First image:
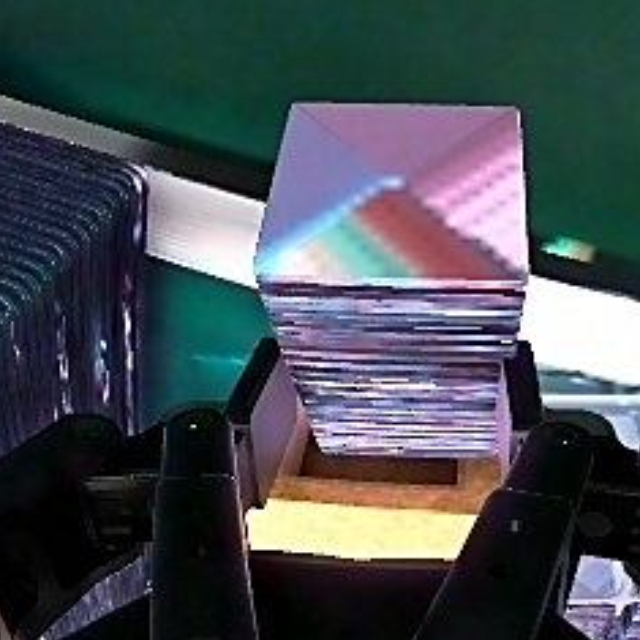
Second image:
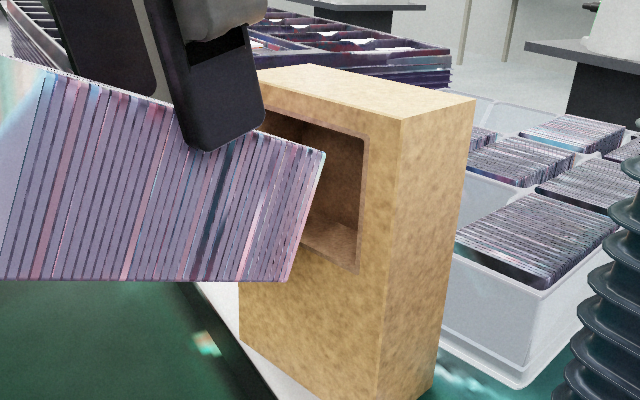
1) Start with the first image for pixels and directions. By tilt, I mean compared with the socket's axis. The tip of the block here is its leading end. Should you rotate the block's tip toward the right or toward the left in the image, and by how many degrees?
Toward the left, 2°

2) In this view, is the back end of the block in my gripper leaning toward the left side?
Yes

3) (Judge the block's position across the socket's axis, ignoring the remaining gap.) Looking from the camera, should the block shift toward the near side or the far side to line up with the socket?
Near side

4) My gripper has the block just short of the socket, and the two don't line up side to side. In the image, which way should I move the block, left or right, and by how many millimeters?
Left, 11 mm

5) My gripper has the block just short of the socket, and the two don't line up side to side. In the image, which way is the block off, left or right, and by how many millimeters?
Right, 11 mm

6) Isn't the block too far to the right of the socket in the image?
Yes

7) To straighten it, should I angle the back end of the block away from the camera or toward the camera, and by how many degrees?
Away from the camera, 23 degrees
